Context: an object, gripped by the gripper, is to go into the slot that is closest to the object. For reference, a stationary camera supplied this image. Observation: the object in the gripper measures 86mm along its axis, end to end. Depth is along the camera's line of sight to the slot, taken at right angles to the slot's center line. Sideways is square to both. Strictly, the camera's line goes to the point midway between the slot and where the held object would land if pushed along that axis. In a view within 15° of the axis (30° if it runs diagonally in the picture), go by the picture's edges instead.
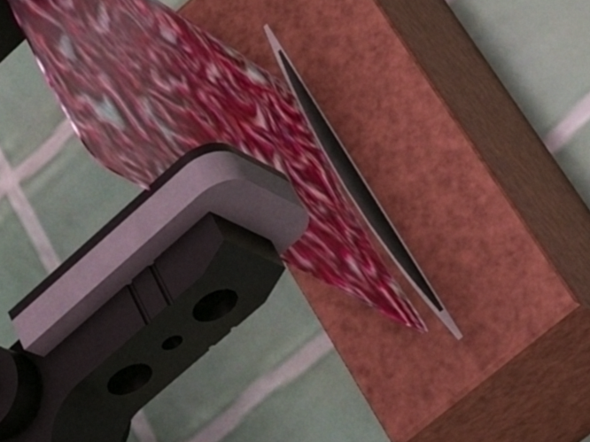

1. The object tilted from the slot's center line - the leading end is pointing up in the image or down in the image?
down

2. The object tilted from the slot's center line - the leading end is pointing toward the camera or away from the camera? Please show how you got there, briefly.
Leading end at (355, 209)
50 mm back along its center line: (177, 104)
If it were straight, that would be at (190, 132)
The difference has a component of 24.8 px away from the camera
At about 5.53 px/mm, that's 24.8 / 5.53 = 4.5 mm
Its back end leans asin(4.5 / 50) = 5° that way, so its leading end points toward the camera
Answer: toward

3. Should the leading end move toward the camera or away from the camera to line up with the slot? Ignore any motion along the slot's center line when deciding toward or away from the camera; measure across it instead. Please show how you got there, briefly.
Leading end at (355, 209), slot at (352, 180)
Gap along the axis ≈ 6.3 mm
Pushed straight in, it lands at (374, 217)
Its miss has a component of 36.2 px toward the camera
Scale that way ≈ 5.11 px/mm
Offset = 36.2 / 5.11 = 7.1 mm
Answer: away
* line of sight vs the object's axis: 37°
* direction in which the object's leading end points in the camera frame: [0.54, 0.31, 0.78]
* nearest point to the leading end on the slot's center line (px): (333, 171)
